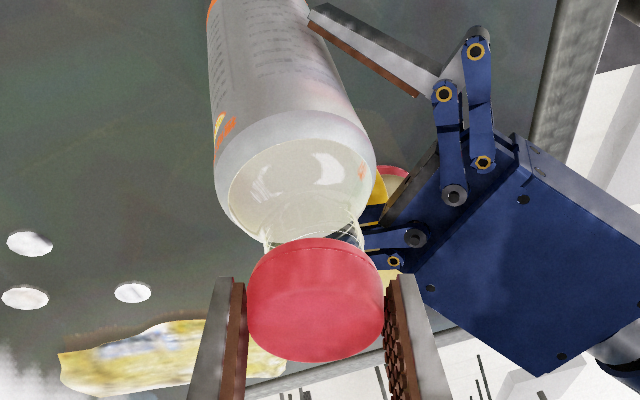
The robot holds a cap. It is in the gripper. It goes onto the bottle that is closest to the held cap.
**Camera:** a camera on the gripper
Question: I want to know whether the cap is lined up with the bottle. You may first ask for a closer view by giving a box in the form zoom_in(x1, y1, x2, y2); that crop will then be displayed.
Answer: zoom_in(240, 140, 440, 340)
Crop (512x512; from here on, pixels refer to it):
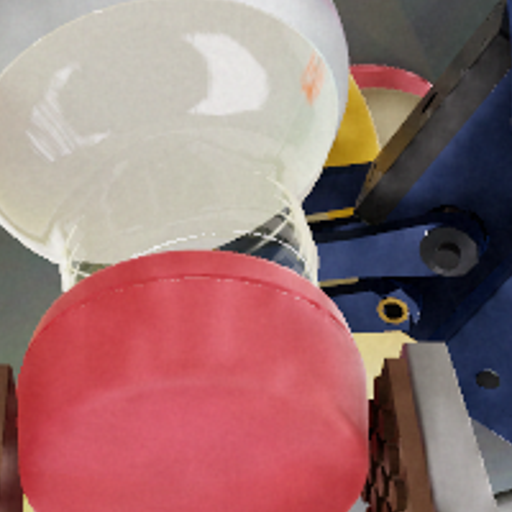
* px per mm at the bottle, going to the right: 8.3
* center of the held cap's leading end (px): (190, 353)
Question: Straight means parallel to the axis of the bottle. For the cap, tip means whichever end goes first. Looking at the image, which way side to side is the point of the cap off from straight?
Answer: Right
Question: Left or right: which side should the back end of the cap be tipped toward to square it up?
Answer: Right
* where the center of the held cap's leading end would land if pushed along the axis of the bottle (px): (182, 315)
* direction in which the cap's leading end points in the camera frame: [-0.04, -0.66, 0.75]
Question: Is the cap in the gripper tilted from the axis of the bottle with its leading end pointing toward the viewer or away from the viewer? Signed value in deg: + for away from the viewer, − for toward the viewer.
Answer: 6
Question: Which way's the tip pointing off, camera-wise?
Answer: Away from the camera.
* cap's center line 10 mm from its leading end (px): (193, 424)
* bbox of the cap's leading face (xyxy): [31, 241, 349, 445]
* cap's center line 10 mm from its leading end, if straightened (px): (208, 427)
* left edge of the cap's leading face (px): (35, 372)
